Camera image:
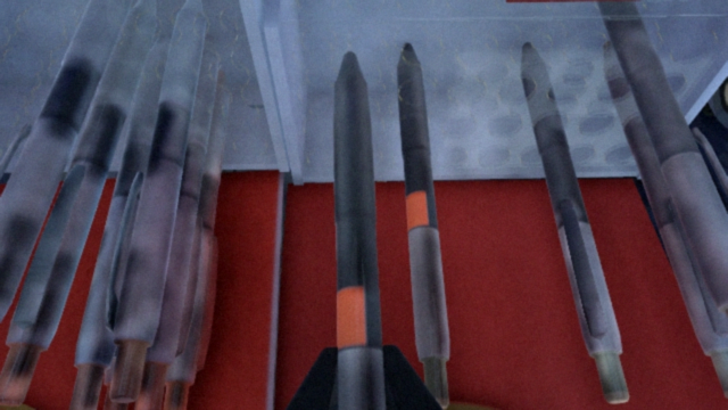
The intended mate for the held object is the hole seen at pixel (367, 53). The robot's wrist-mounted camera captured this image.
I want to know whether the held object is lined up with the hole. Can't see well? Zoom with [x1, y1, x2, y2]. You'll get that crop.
[280, 0, 430, 150]
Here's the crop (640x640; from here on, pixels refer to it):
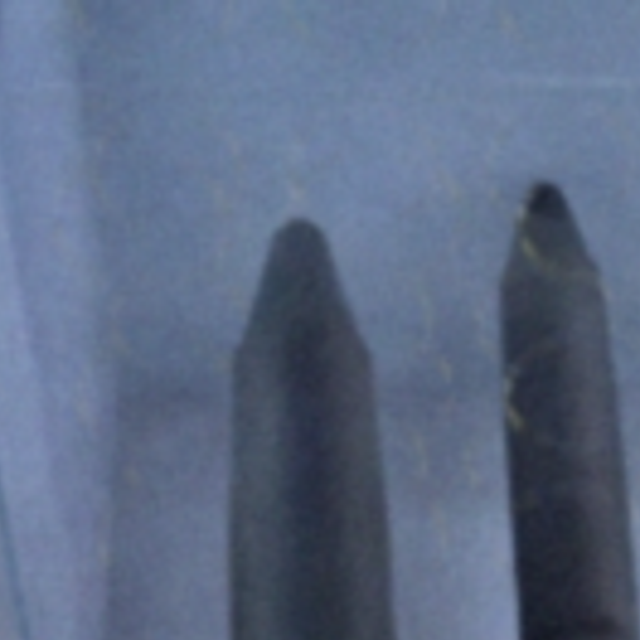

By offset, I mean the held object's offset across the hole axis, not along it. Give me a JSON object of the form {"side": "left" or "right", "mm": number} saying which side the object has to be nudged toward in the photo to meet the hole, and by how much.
{"side": "right", "mm": 5.6}

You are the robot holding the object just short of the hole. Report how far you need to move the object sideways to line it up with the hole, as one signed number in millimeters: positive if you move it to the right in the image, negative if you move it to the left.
+5.6 mm

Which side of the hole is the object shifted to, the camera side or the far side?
The camera side, 2.8 mm.

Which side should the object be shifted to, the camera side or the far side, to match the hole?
The far side, 2.8 mm.

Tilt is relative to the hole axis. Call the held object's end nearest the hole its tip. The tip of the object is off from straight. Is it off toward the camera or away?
toward

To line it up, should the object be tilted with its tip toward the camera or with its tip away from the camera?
Tilt it 5° with its tip away from the camera.
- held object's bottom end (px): (298,230)
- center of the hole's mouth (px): (375,228)
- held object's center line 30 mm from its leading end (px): (310,566)
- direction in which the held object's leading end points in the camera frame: [-0.04, -0.87, 0.49]
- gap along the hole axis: 3.4 mm
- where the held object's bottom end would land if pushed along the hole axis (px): (298,199)
